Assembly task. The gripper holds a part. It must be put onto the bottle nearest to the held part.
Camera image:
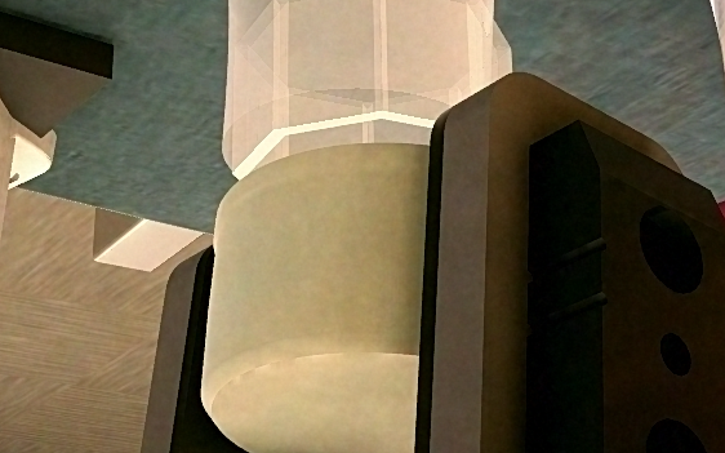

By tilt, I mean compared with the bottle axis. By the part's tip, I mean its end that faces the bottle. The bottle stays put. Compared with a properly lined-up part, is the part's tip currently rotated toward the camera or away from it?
The tip is rotated 6.6° away from the camera.
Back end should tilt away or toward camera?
away
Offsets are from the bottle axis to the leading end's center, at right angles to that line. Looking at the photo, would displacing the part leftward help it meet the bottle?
Yes
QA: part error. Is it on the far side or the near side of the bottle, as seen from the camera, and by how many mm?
Near side, 6.8 mm
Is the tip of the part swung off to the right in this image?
Yes.
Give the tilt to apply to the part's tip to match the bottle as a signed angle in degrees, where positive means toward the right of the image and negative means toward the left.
-4.2°
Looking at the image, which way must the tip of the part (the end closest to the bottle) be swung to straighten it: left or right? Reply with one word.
left
